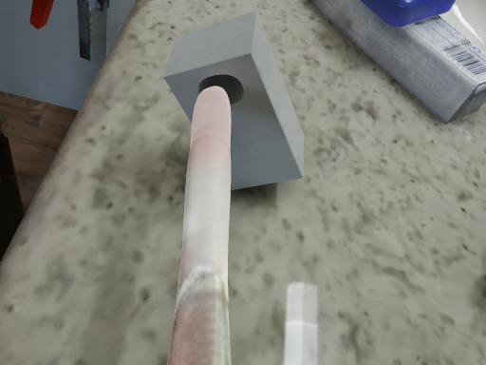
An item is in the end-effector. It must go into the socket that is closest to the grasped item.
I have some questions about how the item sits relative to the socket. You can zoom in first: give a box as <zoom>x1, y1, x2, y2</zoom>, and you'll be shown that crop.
<zoom>130, 60, 280, 210</zoom>
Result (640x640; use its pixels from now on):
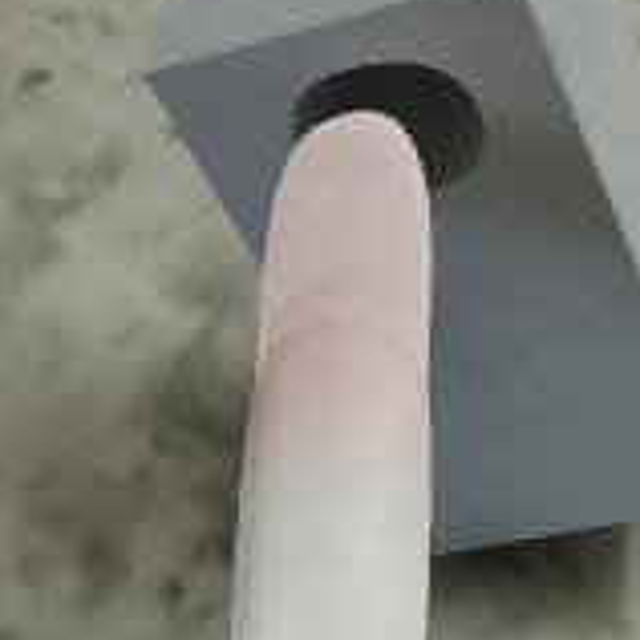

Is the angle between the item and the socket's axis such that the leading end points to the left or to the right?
left

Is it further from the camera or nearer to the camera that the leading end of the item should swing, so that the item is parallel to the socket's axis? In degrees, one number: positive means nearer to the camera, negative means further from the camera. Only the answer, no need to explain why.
5

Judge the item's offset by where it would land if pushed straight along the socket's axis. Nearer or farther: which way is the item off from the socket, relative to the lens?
Farther

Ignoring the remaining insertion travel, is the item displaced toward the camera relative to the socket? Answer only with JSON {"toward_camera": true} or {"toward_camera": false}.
{"toward_camera": false}

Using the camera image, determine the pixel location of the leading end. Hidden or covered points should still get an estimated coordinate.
(355, 137)

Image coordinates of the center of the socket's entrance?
(388, 132)

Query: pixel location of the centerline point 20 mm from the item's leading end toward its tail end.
(345, 305)

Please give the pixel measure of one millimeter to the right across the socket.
13.1

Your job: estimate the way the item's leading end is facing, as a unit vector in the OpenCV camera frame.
[-0.01, -0.72, 0.69]

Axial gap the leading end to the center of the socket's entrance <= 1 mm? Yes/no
yes

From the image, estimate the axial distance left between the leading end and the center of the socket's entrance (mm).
0.7

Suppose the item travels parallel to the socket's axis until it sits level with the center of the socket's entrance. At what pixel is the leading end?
(356, 131)
